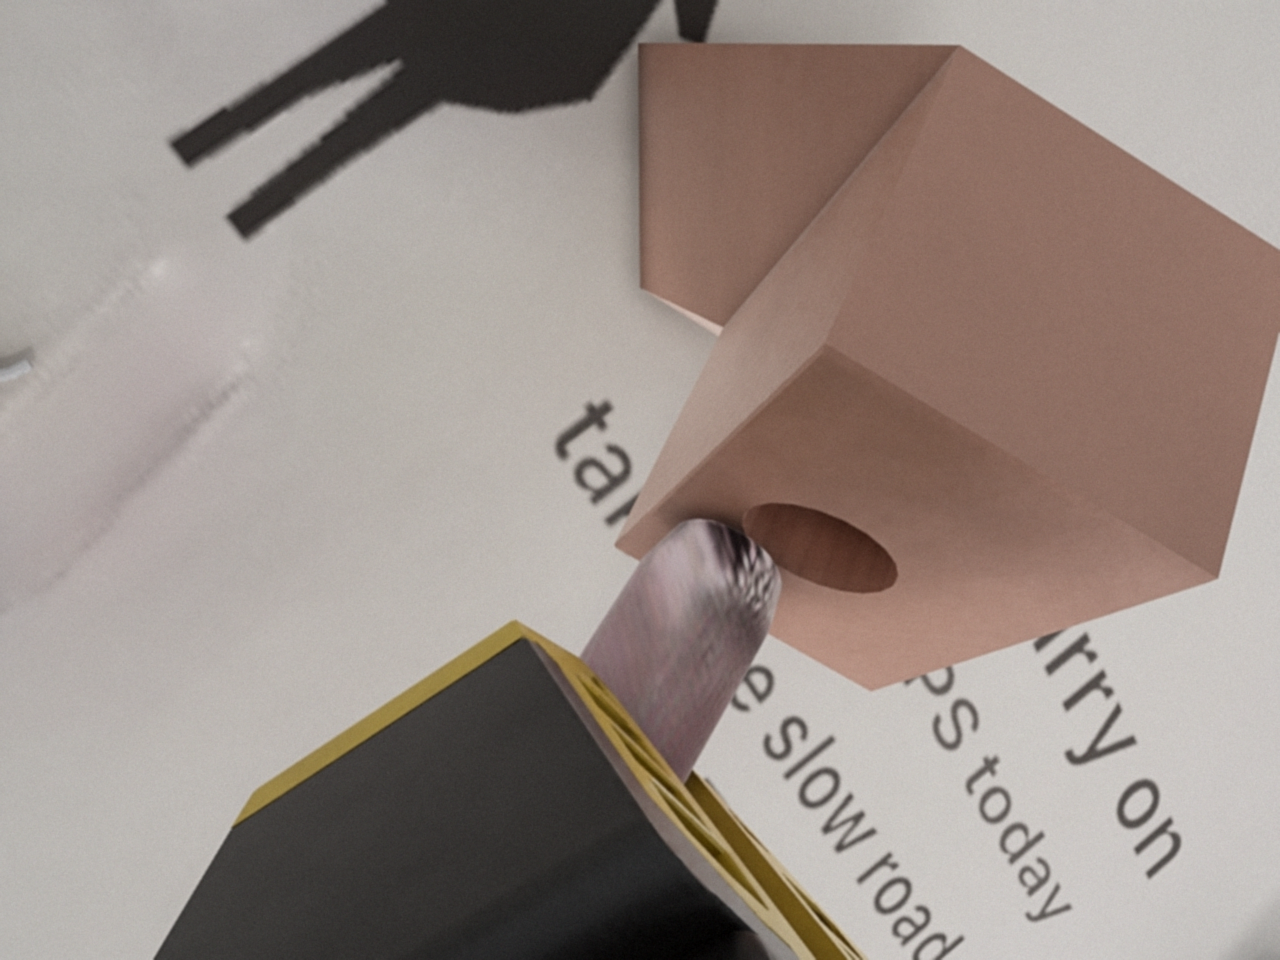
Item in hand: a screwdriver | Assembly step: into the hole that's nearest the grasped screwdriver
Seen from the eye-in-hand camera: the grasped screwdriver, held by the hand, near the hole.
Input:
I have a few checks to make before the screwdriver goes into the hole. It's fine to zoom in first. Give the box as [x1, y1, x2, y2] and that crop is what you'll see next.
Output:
[580, 410, 1030, 860]
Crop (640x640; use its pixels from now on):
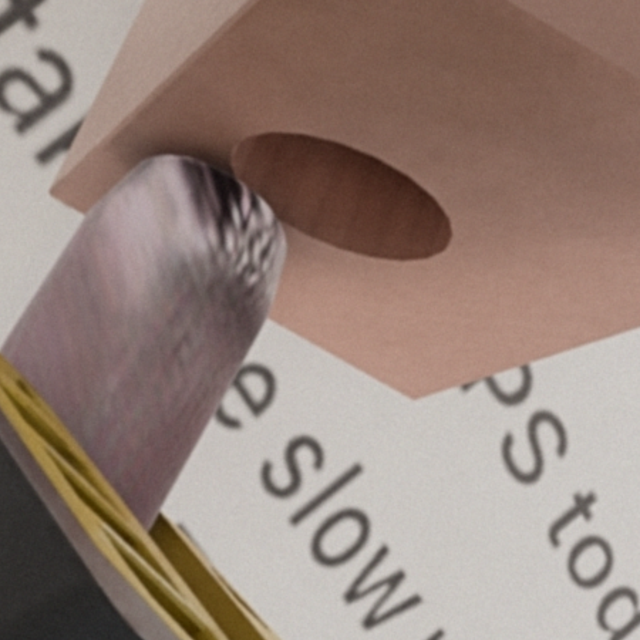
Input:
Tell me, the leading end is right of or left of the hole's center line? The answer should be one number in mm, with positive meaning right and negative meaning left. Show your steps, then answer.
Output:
Leading end at [217, 198], hole at [339, 198]
Gap along the axis ≈ 0.1 mm
Pushed straight in, it lands at [218, 197]
Its miss has a component of 111.4 px left
Scale that way ≈ 11.05 px/mm
Offset = 111.4 / 11.05 = 10.1 mm
Final answer: -10.1
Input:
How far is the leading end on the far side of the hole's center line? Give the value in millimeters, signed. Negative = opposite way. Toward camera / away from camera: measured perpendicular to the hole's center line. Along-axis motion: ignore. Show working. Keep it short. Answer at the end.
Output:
Leading end at [217, 198], hole at [339, 198]
Gap along the axis ≈ 0.1 mm
Pushed straight in, it lands at [218, 197]
Its miss has a component of 47.6 px away from the camera
Scale that way ≈ 4.5 px/mm
Offset = 47.6 / 4.5 = 10.6 mm
Final answer: 10.6
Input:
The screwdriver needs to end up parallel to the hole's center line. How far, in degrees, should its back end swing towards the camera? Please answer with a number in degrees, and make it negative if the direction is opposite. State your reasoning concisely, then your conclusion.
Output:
Leading end at [217, 198]
20 mm back along its center line: [114, 369]
If it were straight, that would be at [132, 385]
The difference has a component of 5.3 px towards the camera
At about 3.29 px/mm, that's 5.3 / 3.29 = 1.6 mm
Its back end leans asin(1.6 / 20) = 5° that way, so its leading end points away from the camera
Final answer: -5
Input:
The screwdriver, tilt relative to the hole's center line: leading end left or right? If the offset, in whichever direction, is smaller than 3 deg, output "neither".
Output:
Right
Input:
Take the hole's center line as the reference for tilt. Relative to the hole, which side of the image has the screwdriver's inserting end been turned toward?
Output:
Right
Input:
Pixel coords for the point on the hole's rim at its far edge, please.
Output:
[317, 240]
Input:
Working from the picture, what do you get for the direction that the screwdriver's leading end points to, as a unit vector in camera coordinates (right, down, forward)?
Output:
[0.49, -0.73, 0.47]
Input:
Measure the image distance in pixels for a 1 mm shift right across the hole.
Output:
11.5
